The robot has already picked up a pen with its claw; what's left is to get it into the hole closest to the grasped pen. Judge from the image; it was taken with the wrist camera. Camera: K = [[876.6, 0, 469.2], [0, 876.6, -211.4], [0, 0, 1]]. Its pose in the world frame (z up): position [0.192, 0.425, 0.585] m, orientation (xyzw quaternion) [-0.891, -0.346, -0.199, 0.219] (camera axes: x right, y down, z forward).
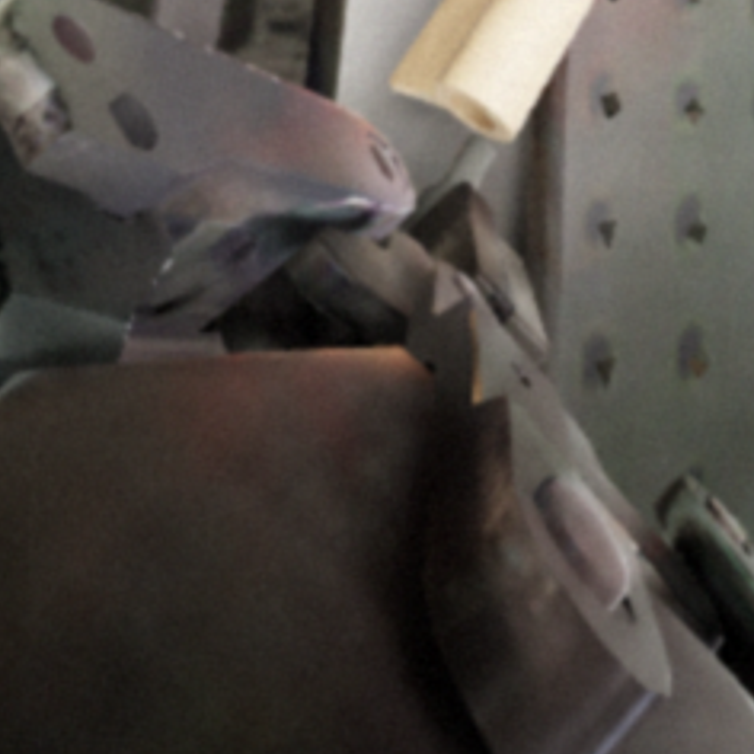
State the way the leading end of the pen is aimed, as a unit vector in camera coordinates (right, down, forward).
[0.50, -0.61, 0.61]

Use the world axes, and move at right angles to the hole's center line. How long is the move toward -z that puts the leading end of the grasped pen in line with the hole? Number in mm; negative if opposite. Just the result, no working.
0.6

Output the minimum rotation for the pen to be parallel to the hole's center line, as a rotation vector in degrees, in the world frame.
[5, 0, 2]

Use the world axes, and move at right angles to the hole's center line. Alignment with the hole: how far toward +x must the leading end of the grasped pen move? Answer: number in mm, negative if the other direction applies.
-4.6

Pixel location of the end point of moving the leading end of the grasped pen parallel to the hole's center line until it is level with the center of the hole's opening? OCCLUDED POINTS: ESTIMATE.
(490, 128)

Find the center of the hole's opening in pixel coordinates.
(472, 113)

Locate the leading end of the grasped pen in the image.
(481, 144)

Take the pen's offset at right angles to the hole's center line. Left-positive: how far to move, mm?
4.4 mm

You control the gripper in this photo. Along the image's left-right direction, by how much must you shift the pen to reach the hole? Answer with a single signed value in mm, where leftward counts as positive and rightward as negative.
+4.4 mm

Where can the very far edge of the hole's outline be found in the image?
(468, 119)
